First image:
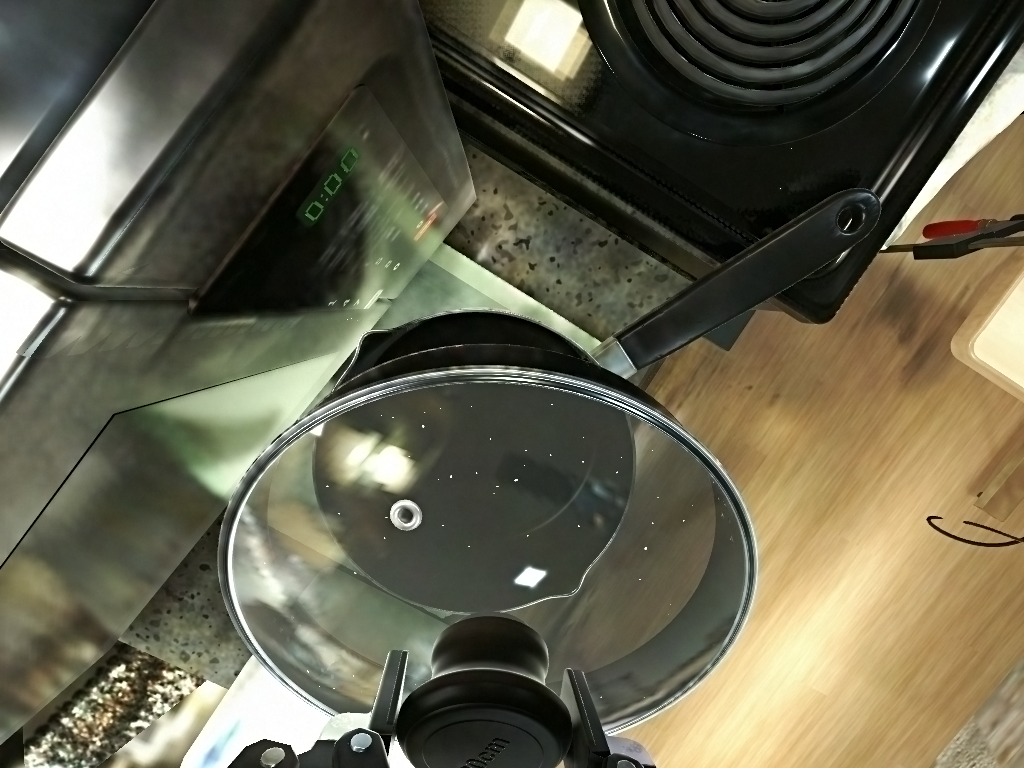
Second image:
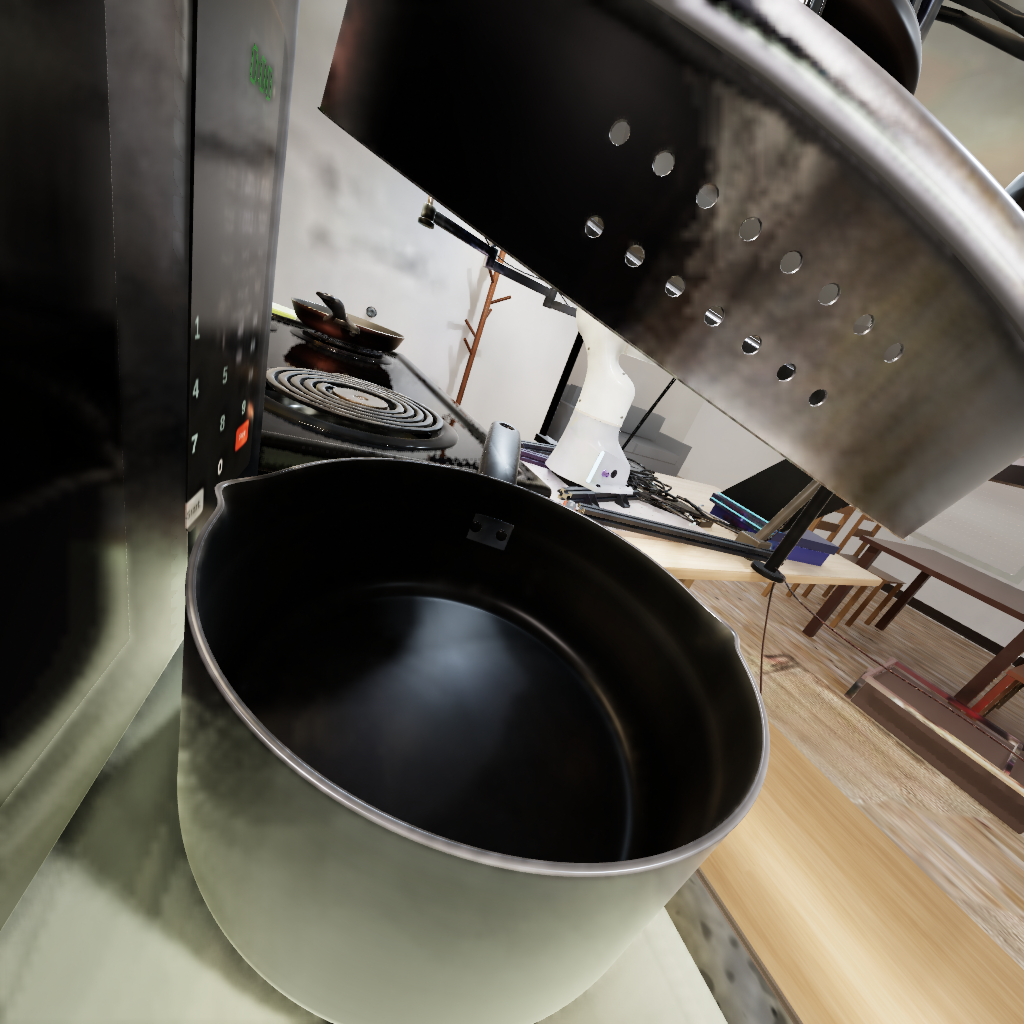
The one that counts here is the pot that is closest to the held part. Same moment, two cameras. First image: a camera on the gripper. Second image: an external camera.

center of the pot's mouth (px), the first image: [477, 470]
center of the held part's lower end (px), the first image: [493, 549]
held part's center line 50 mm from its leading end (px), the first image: [489, 654]
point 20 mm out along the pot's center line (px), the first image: [475, 482]
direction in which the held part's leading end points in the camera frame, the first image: [0.00, -0.44, 0.90]
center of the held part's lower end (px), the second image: [621, 331]
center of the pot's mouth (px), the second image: [508, 565]
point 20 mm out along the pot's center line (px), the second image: [525, 523]
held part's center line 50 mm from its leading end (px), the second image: [734, 173]
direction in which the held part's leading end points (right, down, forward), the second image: [-0.53, 0.70, 0.47]
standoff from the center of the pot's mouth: 95.7 mm
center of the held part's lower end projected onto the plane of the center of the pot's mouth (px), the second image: [524, 559]
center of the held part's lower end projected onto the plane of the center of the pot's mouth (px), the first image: [495, 471]

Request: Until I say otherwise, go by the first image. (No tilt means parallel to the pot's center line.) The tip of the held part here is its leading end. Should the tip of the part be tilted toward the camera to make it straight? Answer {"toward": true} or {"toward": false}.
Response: {"toward": false}

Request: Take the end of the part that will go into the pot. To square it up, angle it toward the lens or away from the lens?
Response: Away from the lens

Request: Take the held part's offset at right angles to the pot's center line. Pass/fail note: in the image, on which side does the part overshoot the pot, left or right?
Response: Right

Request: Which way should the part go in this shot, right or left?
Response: It should go left.

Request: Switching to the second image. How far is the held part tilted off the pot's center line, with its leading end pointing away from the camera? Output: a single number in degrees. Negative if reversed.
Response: 7
